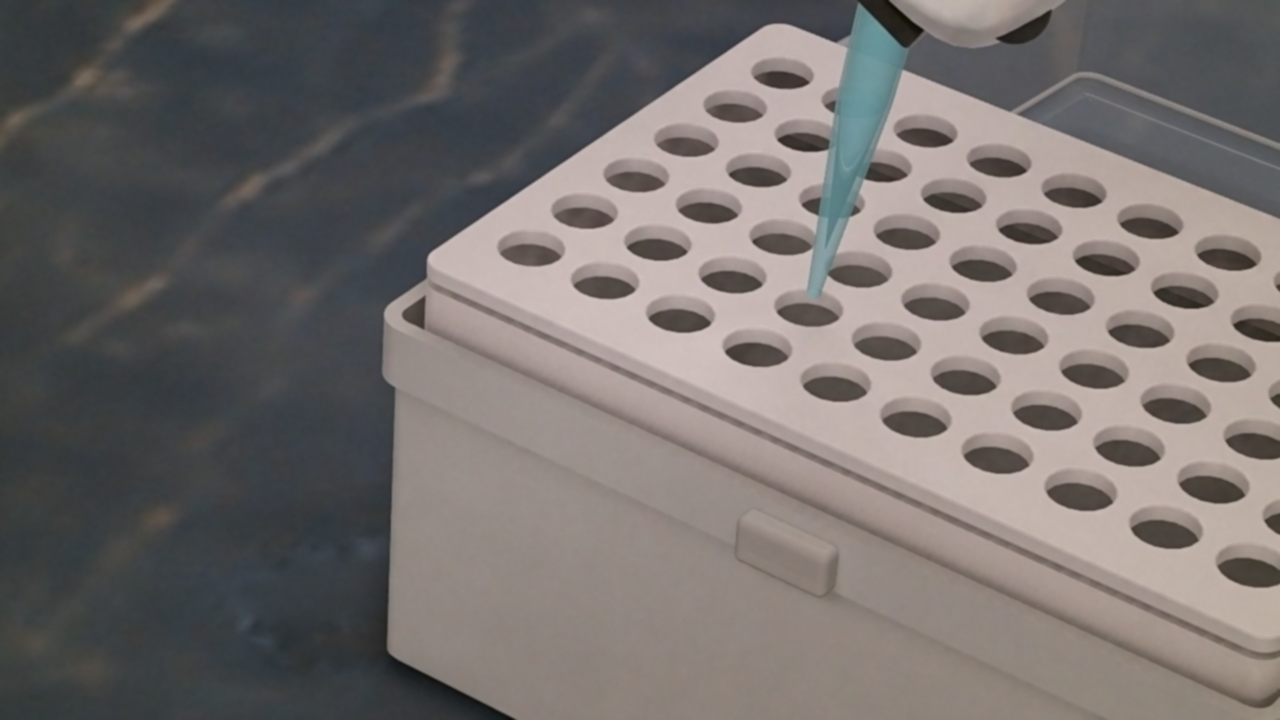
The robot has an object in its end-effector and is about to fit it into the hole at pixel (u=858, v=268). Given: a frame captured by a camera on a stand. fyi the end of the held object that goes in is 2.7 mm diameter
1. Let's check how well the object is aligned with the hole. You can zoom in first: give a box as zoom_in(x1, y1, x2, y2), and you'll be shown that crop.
zoom_in(630, 0, 990, 360)
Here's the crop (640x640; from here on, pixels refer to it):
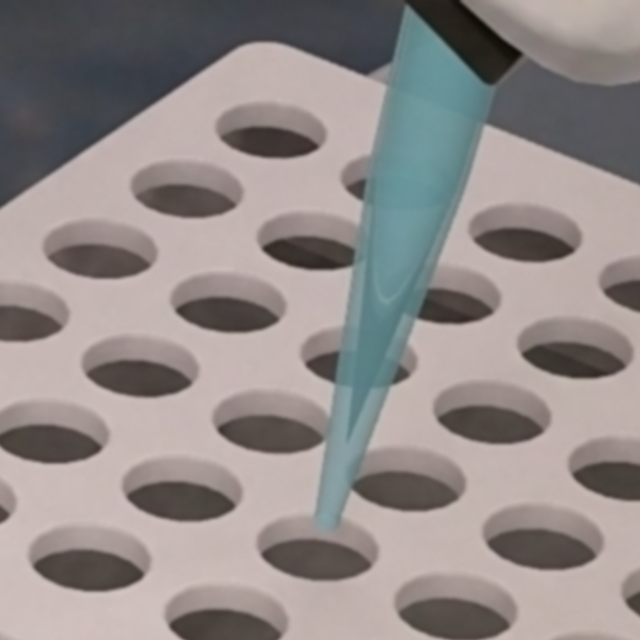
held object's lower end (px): (326,522)
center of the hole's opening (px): (406,477)
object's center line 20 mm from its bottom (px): (383,301)
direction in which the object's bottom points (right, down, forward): [-0.15, 0.68, 0.72]

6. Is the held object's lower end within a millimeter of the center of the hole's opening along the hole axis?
yes
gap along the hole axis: 0 mm
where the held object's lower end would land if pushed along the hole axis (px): (325,525)

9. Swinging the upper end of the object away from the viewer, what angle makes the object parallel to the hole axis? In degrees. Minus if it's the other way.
12

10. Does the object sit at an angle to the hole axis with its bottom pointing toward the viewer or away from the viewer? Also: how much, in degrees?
12 deg away

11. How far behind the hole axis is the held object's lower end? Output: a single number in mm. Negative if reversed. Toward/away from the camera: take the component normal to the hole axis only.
-7

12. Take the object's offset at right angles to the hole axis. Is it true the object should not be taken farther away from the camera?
No

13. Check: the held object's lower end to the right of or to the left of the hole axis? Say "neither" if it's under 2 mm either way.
left

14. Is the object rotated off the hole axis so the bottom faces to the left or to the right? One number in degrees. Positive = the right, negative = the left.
-6
